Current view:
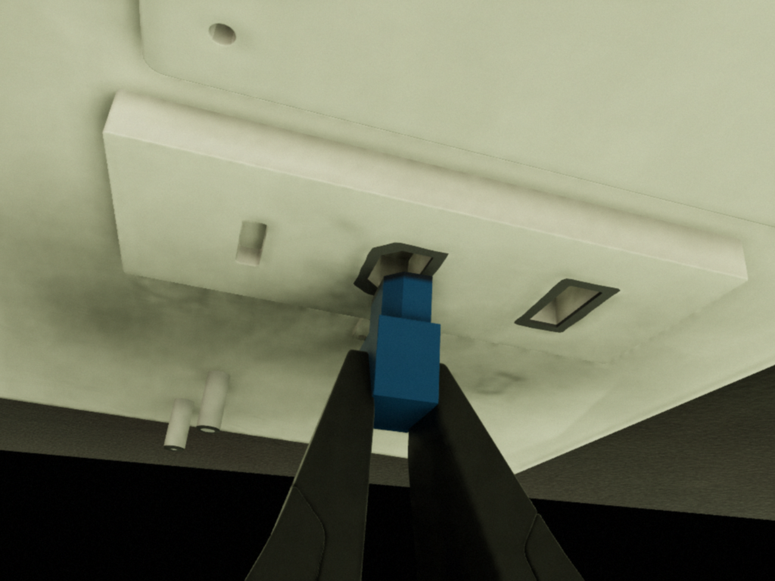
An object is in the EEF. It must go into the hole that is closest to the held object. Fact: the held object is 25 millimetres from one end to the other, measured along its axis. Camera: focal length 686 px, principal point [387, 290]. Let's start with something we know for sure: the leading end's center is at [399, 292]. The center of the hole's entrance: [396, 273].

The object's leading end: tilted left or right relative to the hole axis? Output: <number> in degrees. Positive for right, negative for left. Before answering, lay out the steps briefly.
Leading end at [399, 292]
20 mm back along its center line: [393, 387]
If it were straight, that would be at [391, 387]
The difference has a component of 2.2 px right
At about 5.34 px/mm, that's 2.2 / 5.34 = 0.4 mm
Its rear end leans asin(0.4 / 20) = 1° that way, so its leading end points left
=> -1
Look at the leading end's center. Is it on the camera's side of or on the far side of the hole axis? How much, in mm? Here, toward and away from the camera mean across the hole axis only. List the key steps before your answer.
Leading end at [399, 292], hole at [396, 273]
Gap along the axis ≈ 3.1 mm
Pushed straight in, it lands at [400, 278]
Its miss has a component of 4.5 px away from the camera
Scale that way ≈ 2.33 px/mm
Offset = 4.5 / 2.33 = 1.9 mm
=> far side, 1.9 mm
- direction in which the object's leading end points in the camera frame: [0.06, -0.89, 0.45]
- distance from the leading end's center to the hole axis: 2.1 mm
